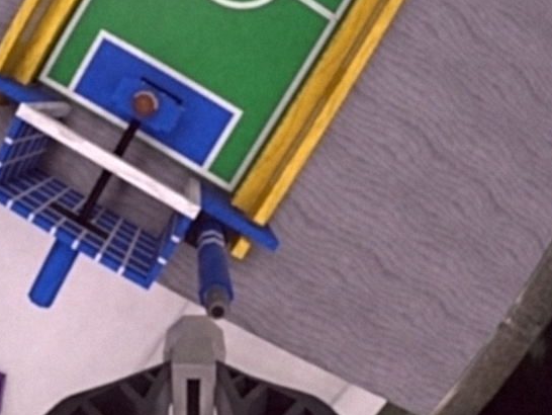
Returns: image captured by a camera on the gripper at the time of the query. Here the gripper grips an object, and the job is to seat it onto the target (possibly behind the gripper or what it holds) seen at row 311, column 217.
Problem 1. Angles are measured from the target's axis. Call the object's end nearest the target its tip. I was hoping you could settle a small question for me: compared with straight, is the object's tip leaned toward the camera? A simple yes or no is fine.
No

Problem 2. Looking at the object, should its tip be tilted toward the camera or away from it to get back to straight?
toward

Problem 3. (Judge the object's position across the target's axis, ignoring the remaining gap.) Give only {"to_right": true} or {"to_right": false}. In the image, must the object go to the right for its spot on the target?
{"to_right": true}

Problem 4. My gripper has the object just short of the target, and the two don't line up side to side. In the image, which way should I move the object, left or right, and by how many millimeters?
Right, 7.3 mm

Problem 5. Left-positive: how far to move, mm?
-7.3 mm
